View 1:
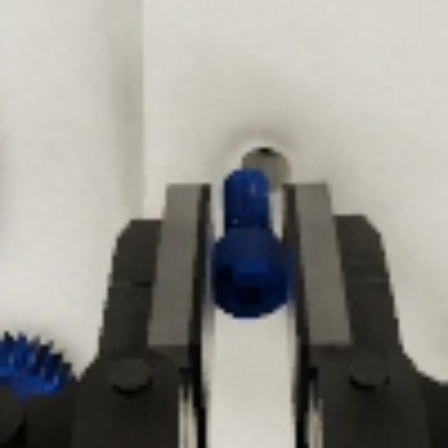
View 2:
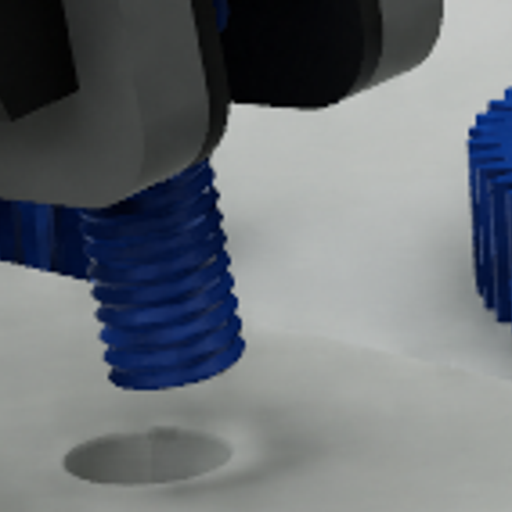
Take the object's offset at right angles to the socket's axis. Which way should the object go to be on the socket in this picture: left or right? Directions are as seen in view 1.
right

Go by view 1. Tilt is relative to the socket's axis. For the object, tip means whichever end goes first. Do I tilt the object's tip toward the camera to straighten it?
No.

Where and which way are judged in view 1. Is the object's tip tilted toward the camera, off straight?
Yes.

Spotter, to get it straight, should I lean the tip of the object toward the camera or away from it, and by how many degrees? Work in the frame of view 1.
Away from the camera, 2.9°

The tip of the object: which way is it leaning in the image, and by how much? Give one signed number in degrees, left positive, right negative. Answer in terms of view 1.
4.8°
